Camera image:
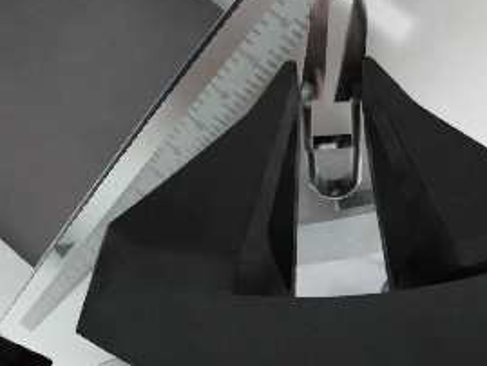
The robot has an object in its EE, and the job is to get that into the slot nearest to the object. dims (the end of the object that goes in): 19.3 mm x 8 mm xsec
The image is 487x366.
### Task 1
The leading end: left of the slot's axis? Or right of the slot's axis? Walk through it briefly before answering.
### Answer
Leading end at x=334, y=191, slot at x=360, y=198
Gap along the axis ≈ 4.5 mm
Pushed straight in, it lands at x=337, y=198
Its miss has a component of 21.4 px left
Scale that way ≈ 2.42 px/mm
Offset = 21.4 / 2.42 = 8.8 mm
Answer: Left
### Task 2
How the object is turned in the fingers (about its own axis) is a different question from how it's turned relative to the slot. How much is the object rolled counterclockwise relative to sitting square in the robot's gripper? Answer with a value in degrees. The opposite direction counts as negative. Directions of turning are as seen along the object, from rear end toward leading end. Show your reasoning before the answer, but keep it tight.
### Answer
Across its leading end, its midline runs from x=325, y=191 to x=344, y=190
Square in the fingers, that would run from x=325, y=191 to x=344, y=190
So it's rolled about 0°
Answer: 0
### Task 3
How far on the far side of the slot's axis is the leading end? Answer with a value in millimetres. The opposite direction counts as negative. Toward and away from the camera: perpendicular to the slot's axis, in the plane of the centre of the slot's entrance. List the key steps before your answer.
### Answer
Leading end at x=334, y=191, slot at x=360, y=198
Gap along the axis ≈ 4.5 mm
Pushed straight in, it lands at x=337, y=198
Its miss has a component of 6.6 px farther from the camera
Scale that way ≈ 1.46 px/mm
Offset = 6.6 / 1.46 = 4.5 mm
Answer: +4.5
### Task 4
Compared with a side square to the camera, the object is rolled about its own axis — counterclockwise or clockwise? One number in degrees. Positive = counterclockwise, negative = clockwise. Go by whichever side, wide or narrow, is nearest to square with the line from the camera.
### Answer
+3
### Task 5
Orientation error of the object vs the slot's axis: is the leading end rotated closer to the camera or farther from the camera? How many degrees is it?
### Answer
25° farther
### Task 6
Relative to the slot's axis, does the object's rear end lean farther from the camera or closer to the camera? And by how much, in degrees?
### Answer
25° closer
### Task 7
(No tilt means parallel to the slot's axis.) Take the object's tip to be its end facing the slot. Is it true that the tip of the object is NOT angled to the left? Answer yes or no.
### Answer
no
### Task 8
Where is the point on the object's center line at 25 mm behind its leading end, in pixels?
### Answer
x=334, y=161
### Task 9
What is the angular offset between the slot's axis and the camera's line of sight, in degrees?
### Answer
49
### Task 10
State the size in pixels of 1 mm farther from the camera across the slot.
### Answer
1.5
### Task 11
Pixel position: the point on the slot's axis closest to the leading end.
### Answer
x=357, y=190
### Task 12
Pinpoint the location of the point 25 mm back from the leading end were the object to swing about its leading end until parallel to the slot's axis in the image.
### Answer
x=317, y=145
